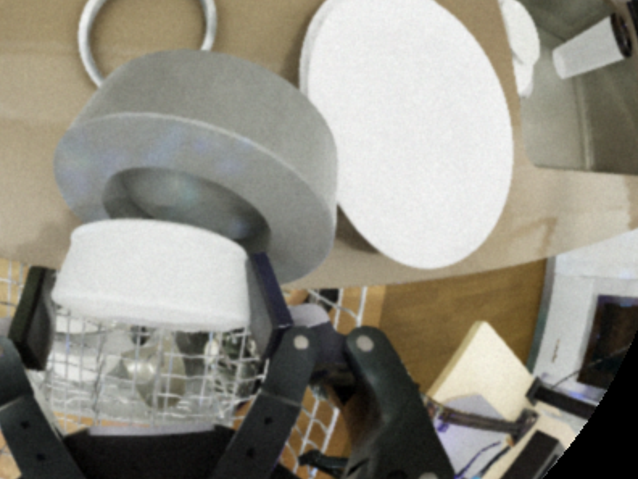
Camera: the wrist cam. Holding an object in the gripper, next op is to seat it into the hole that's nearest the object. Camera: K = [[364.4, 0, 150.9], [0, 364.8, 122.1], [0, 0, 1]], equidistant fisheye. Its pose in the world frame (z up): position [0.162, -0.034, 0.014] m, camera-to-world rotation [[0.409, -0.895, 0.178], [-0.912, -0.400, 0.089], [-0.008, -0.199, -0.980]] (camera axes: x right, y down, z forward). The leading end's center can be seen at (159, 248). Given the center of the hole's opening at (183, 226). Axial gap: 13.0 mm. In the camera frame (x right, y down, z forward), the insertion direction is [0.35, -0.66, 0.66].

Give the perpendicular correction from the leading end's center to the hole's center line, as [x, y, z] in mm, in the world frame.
[0.4, -5.7, 0.6]

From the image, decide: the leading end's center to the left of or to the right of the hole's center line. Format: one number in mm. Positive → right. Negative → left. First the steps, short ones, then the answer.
Leading end at (159, 248), hole at (183, 226)
Gap along the axis ≈ 13.0 mm
Pushed straight in, it lands at (169, 222)
Its miss has a component of 14.0 px left
Scale that way ≈ 2.44 px/mm
Offset = 14.0 / 2.44 = 5.7 mm
Answer: -5.7

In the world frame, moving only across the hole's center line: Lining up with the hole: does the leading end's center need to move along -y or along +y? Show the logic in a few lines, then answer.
Move right ≈ 5.7 mm, along [0.05, -1.00, 0.08]
Move to the far side ≈ -0.1 mm, along [-0.52, -0.10, -0.85]
y: 5.7 × -1.0 + -0.1 × -0.1 = -5.7 mm
Answer: -y

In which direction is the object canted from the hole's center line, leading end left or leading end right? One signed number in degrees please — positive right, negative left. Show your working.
Leading end at (159, 248)
20 mm back along its center line: (152, 298)
If it were straight, that would be at (140, 293)
The difference has a component of 12.8 px right
At about 2.7 px/mm, that's 12.8 / 2.7 = 4.7 mm
Its tail end leans asin(4.7 / 20) = 14° that way, so its leading end points left
Answer: -14

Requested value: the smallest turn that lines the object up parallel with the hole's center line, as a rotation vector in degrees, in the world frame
[-7, 5, -12]

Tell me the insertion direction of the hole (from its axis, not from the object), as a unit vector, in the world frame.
[0.85, 0.00, -0.52]

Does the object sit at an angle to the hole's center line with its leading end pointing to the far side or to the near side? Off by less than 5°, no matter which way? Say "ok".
Near side

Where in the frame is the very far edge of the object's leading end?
(150, 267)

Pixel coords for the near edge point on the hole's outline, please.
(203, 177)

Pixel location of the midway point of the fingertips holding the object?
(148, 262)

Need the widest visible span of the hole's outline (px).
179

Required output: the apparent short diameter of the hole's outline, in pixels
88

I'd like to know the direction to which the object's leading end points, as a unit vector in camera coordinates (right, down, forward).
[0.13, -0.79, 0.59]
